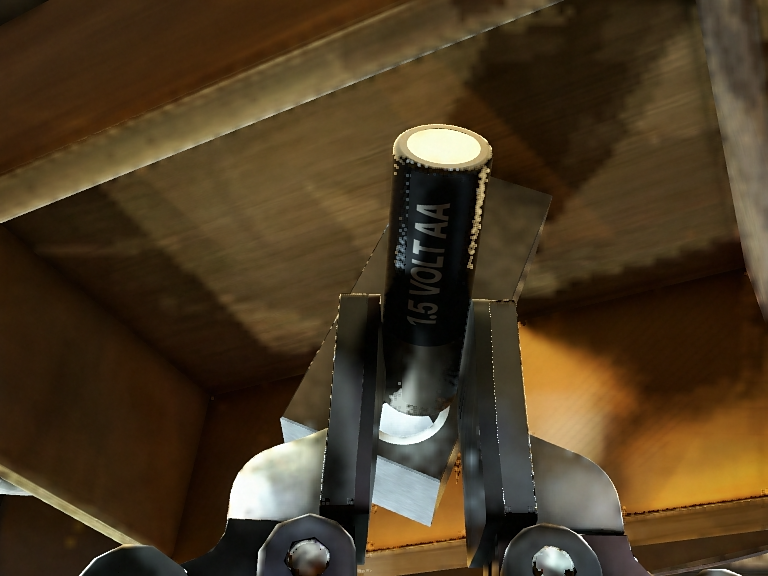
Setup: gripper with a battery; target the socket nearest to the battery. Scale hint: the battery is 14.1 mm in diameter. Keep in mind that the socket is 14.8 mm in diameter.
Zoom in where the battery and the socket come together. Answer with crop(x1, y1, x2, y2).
crop(240, 100, 600, 460)
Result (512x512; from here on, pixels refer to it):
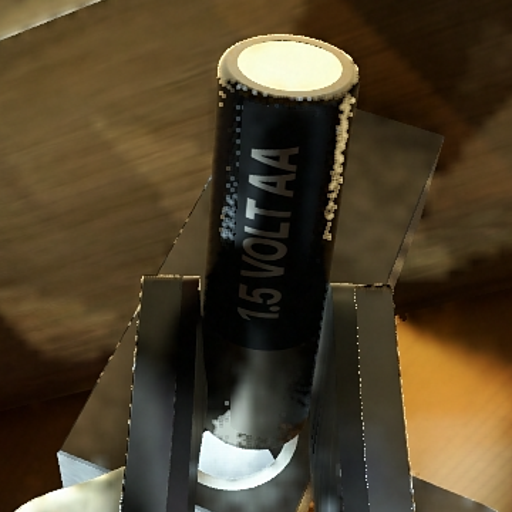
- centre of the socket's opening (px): (230, 426)
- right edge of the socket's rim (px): (286, 433)

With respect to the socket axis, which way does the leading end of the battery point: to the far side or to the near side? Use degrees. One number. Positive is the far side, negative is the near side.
-15

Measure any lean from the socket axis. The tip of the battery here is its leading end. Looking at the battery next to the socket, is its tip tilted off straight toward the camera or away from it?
Its tip is tilted off toward the camera.
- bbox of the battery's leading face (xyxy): [198, 379, 304, 458]
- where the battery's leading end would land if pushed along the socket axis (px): (249, 431)
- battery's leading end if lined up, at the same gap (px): (231, 412)
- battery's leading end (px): (251, 417)
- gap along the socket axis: 3.8 mm
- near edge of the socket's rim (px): (224, 478)
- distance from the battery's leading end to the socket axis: 2.6 mm
